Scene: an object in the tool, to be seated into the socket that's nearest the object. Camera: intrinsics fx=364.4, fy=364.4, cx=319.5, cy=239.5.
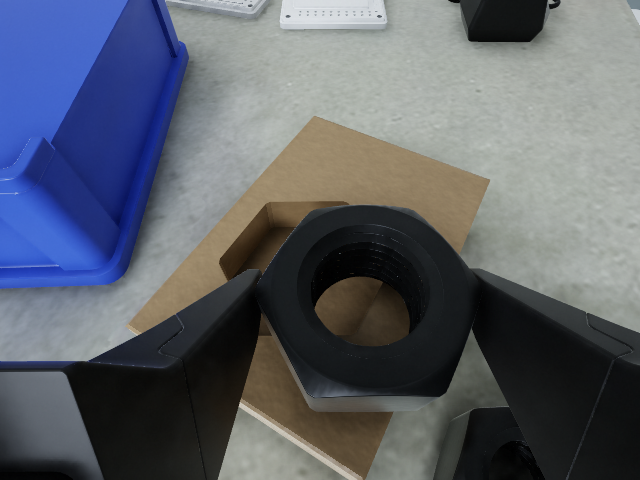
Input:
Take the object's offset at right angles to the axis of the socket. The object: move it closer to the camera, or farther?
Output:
Farther
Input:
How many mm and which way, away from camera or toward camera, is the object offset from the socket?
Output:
23.4 mm toward the camera.
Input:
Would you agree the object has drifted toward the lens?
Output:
Yes
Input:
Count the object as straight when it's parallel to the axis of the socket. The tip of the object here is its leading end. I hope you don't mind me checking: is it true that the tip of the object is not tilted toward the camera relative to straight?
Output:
Yes
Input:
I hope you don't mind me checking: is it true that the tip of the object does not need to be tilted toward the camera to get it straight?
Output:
No
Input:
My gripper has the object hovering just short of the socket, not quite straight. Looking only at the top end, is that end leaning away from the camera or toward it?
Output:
Toward the camera.
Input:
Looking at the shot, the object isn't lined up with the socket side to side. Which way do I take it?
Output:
Left
